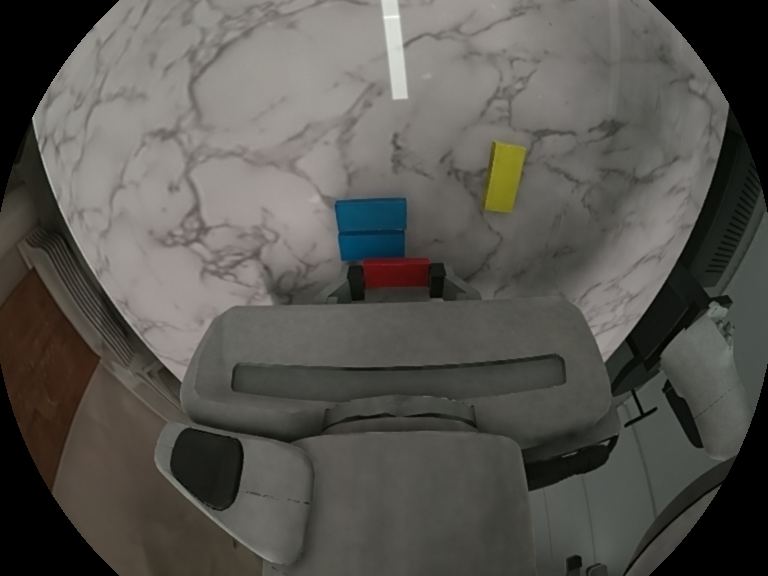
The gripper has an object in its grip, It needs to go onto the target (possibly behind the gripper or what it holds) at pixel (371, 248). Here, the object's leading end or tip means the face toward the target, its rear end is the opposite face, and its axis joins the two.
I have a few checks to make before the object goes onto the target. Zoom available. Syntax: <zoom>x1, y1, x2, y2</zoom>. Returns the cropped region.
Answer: <zoom>270, 150, 470, 350</zoom>
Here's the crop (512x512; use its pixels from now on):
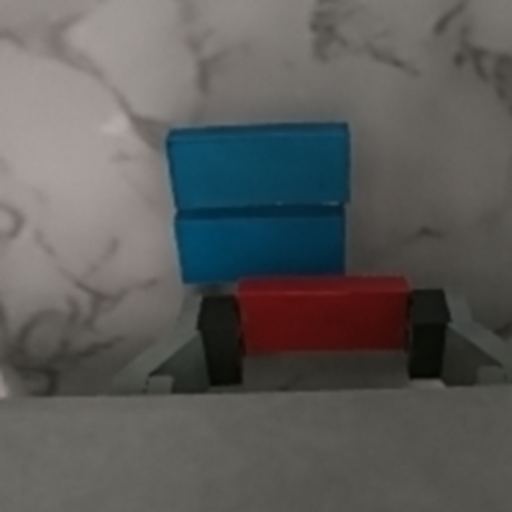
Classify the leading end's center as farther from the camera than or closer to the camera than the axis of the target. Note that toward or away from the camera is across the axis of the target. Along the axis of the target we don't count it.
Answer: farther
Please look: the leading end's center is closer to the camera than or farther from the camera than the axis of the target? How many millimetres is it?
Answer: 14 mm farther
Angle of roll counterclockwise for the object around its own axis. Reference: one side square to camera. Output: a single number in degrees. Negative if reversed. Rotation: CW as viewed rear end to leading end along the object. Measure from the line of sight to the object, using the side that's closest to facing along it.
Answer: -1
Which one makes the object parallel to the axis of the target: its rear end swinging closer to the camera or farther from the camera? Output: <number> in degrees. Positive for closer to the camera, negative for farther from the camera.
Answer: -1
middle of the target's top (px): (260, 251)
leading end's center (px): (323, 305)
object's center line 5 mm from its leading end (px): (323, 317)
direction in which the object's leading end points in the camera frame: [0.02, -0.66, 0.75]
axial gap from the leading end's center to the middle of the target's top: 4 mm
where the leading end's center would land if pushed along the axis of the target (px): (322, 295)
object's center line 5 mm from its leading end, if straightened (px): (323, 317)
